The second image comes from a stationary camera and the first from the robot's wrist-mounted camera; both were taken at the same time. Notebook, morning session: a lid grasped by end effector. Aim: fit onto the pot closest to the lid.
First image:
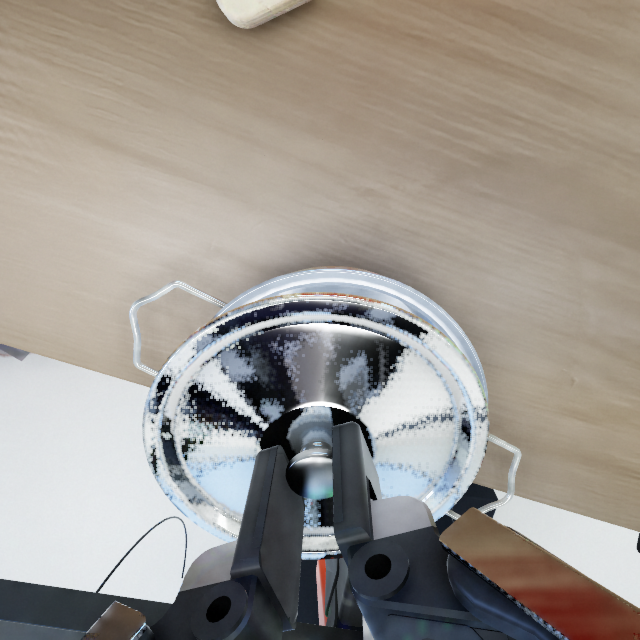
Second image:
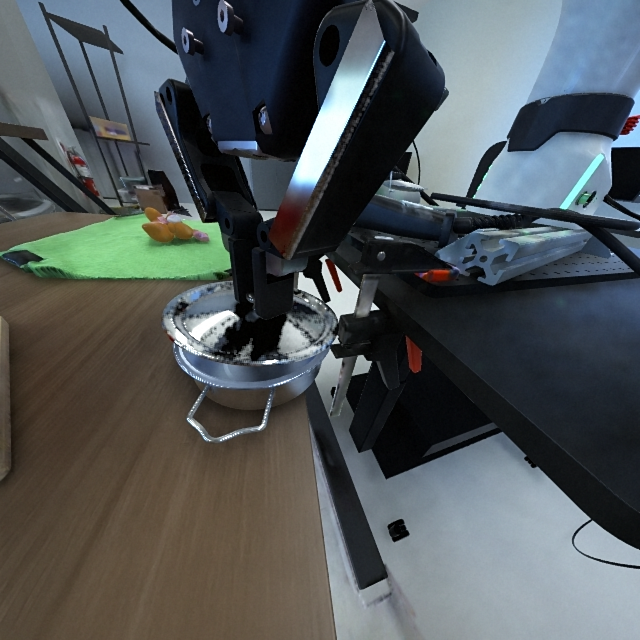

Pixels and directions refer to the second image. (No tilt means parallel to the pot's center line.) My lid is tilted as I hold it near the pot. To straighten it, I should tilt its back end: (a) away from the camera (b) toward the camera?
b
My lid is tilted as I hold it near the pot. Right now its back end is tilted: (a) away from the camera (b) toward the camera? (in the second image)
a
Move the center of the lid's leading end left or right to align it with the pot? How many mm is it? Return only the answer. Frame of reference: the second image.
1 mm left
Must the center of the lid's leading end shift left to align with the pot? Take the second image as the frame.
Yes
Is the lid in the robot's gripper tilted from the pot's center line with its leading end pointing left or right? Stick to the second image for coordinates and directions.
Left
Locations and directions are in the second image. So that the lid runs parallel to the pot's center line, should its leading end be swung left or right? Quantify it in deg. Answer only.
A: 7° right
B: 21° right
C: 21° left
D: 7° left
A
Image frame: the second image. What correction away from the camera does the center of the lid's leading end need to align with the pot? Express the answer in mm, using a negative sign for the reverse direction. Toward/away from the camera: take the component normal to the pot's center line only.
4
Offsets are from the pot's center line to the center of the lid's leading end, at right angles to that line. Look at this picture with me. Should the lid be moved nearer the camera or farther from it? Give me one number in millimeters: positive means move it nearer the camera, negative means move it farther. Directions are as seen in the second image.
-4 mm
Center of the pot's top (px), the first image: (331, 419)
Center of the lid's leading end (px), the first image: (317, 442)
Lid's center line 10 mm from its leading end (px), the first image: (317, 468)
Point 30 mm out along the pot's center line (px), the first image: (329, 485)
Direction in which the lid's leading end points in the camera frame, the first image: [-0.02, -0.46, 0.89]
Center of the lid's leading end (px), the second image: (260, 314)
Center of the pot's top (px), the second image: (259, 326)
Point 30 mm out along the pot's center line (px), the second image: (256, 285)
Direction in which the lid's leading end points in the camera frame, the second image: [-0.19, 0.86, 0.47]
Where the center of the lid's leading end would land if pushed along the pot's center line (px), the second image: (261, 329)
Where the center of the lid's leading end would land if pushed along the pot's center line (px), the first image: (318, 419)
